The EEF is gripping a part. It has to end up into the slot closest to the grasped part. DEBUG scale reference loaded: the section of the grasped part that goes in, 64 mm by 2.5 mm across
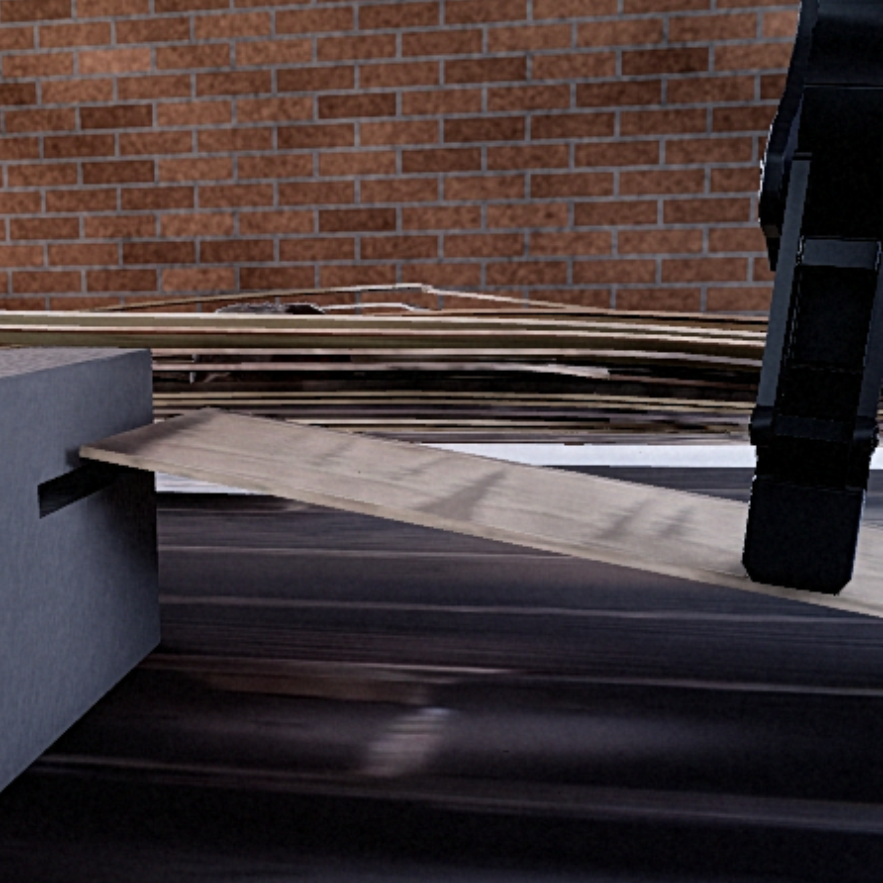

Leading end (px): (149, 429)
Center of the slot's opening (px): (92, 478)
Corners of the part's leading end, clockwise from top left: (80, 445), (208, 406), (207, 415), (79, 456)
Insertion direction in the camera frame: [-0.98, -0.02, 0.22]
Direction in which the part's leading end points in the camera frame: [-0.91, -0.18, 0.38]
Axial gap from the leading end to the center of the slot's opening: 11 mm
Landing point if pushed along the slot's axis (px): (106, 429)

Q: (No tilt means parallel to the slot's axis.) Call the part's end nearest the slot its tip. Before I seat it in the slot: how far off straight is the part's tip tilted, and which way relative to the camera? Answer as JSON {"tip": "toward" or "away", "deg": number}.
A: {"tip": "away", "deg": 10}

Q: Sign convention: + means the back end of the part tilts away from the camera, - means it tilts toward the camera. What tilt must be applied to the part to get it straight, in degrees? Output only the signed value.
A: +10

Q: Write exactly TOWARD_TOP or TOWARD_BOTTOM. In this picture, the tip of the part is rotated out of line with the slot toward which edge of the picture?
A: TOWARD_TOP

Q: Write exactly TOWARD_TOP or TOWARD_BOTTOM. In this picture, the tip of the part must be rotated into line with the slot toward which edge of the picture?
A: TOWARD_BOTTOM

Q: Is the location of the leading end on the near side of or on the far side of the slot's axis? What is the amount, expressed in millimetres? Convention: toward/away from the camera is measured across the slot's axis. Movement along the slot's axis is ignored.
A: 10 mm to the far side

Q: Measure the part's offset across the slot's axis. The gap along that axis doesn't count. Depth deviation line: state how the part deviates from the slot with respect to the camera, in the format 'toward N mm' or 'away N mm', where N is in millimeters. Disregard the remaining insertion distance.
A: away 10 mm

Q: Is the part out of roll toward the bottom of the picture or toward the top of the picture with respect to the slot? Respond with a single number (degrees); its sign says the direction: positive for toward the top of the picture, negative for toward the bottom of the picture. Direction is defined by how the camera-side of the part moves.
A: -3
